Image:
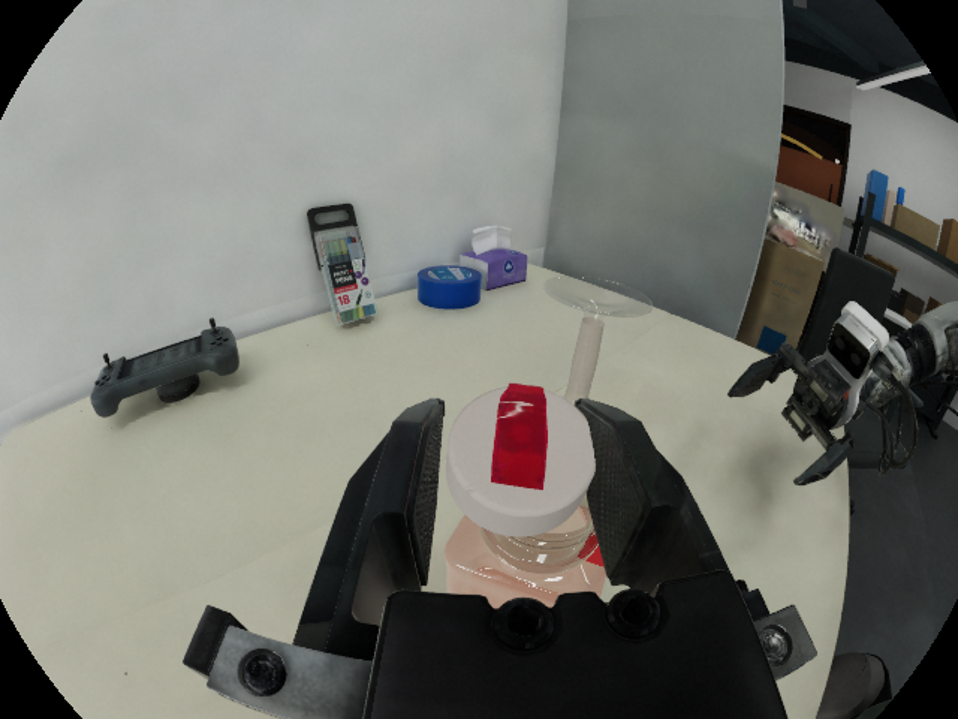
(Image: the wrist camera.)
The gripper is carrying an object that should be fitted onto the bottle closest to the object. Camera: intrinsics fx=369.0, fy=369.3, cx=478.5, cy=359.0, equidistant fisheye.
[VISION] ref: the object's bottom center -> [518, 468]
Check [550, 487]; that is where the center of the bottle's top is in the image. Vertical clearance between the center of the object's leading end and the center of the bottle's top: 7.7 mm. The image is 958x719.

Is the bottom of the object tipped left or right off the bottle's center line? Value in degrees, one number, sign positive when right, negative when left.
-3

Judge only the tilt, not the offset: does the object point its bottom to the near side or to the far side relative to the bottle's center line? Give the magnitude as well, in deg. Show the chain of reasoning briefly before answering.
If it were straight, the object would be seen about 44° from end-on
It's seen about 27° from end-on
Its top leans 44 - 27 = 17° to the near side, so its bottom points to the far side
Final answer: Far side, 17 degrees

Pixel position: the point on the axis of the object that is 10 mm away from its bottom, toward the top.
[522, 451]

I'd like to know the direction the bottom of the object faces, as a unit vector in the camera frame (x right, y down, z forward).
[-0.02, 0.68, 0.73]

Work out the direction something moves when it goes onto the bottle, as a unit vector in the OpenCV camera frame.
[-0.05, 0.87, 0.50]

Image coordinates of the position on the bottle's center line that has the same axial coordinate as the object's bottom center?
[555, 470]

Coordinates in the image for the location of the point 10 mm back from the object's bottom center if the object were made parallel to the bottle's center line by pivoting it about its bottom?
[523, 442]

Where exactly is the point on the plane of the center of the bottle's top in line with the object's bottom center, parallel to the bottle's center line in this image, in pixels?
[515, 486]

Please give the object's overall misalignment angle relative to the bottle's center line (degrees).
17 degrees
